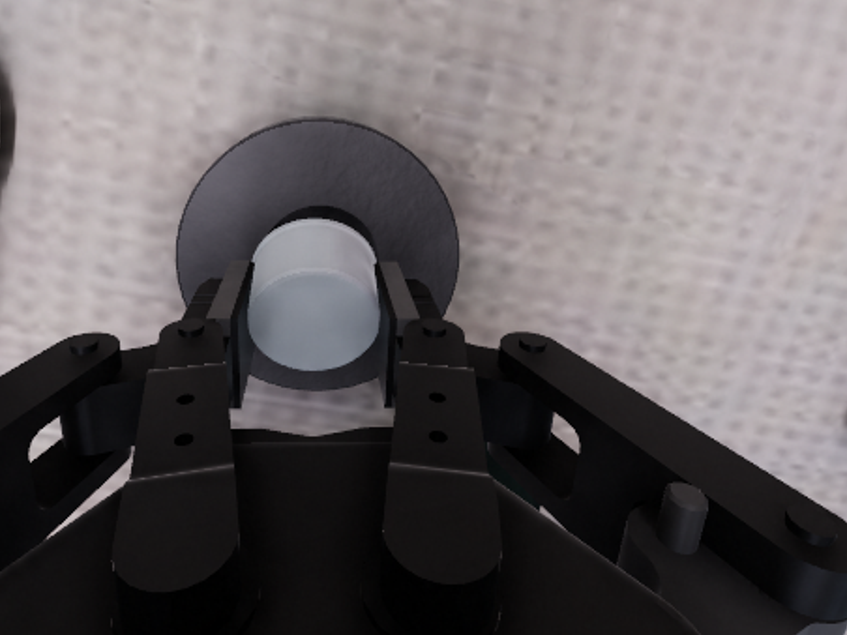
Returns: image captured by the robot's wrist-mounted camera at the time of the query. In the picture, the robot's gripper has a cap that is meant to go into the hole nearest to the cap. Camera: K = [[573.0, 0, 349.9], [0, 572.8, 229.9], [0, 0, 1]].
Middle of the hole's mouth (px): [320, 263]
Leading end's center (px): [314, 271]
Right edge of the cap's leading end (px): [377, 269]
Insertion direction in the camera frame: [-0.07, -0.24, 0.97]
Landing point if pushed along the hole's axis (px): [314, 256]

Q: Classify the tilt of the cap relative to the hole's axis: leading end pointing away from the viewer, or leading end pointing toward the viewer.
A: Toward

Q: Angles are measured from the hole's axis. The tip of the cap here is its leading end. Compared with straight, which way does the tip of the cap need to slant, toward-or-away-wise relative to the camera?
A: Away from the camera

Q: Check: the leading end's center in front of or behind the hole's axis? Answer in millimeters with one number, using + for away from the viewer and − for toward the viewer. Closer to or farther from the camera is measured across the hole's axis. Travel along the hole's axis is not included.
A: -2

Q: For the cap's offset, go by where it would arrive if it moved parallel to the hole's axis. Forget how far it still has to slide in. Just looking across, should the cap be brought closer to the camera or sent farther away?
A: farther away
